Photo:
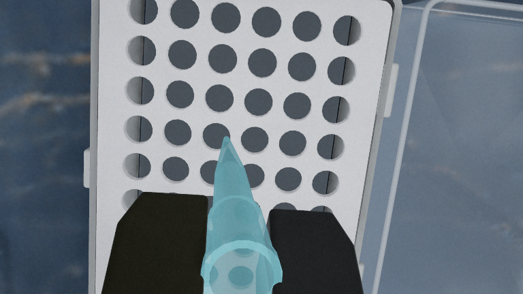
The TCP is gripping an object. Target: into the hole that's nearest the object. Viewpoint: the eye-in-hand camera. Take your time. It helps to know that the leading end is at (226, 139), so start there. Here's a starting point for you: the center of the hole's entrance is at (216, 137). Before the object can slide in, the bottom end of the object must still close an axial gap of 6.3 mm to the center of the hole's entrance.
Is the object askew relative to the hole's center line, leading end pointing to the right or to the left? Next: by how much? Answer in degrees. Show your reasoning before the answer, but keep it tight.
Leading end at (226, 139)
50 mm back along its center line: (234, 212)
If it were straight, that would be at (208, 214)
The difference has a component of 25.9 px to the right
At about 6.51 px/mm, that's 25.9 / 6.51 = 4.0 mm
Its back end leans asin(4.0 / 50) = 5° that way, so its leading end points to the left
Final answer: 5° left
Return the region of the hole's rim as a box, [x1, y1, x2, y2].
[201, 123, 230, 150]
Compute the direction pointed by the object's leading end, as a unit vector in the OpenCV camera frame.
[-0.10, -0.24, 0.97]
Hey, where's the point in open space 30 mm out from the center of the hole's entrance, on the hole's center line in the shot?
(205, 169)
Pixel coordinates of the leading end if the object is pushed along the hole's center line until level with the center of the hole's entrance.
(227, 133)
